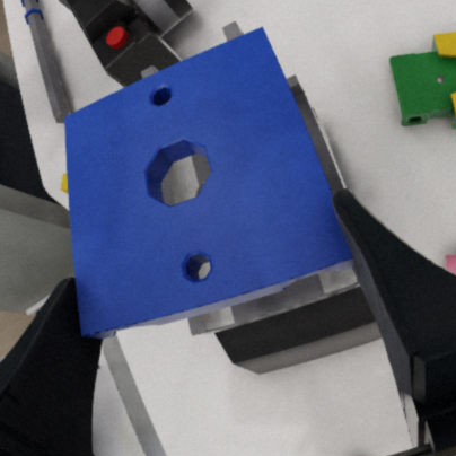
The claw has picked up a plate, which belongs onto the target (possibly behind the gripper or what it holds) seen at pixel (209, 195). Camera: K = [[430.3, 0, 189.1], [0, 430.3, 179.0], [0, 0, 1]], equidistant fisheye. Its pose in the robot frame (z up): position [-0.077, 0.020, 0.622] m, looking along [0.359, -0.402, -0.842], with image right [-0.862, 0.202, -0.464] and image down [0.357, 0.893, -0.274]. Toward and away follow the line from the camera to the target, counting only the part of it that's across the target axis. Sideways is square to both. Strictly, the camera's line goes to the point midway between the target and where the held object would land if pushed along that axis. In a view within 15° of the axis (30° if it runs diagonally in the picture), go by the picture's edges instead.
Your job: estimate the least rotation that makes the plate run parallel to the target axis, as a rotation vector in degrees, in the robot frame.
[-4, 6, 0]
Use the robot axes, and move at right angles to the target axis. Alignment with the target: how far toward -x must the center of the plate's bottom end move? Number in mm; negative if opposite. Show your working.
Move toward the bottom of the picture ≈ 0.1 mm, along [0.73, 0.68, 0.00]
Move further from the camera ≈ -0.4 mm, along [0.68, -0.73, 0.00]
x: 0.1 × 0.73 + -0.4 × 0.68 = -0.2 mm
=> 0.2
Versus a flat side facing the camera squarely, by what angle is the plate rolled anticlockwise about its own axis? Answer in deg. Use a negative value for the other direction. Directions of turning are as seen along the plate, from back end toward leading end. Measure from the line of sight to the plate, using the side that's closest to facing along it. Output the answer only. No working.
-30
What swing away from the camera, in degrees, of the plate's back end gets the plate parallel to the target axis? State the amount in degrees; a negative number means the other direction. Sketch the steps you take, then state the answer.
If it were straight, the plate would be seen about 32° from end-on
It's seen about 32° from end-on
Its back end leans 32 - 32 = 0°
=> 0
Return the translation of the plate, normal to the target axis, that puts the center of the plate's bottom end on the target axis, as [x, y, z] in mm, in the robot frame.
[-0.2, 0.3, 0.0]
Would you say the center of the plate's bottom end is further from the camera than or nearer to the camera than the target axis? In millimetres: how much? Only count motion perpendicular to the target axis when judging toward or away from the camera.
0.4 mm further
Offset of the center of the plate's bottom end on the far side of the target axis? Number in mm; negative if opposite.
0.4
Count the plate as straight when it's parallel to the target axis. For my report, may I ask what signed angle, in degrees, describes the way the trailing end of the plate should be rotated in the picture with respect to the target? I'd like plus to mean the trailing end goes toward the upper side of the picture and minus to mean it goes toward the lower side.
-7°
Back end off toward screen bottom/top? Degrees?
Toward screen top, 7°
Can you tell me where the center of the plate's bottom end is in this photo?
(191, 184)
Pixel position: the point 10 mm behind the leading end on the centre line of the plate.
(179, 173)
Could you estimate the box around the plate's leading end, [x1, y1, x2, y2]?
[80, 46, 356, 339]
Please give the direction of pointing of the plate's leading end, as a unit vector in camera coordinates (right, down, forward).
[0.39, 0.38, 0.84]
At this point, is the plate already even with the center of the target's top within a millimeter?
No
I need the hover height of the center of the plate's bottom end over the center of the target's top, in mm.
14.4
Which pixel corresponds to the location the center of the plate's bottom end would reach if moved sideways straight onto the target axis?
(191, 185)
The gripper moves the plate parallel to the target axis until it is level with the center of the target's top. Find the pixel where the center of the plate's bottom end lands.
(208, 194)
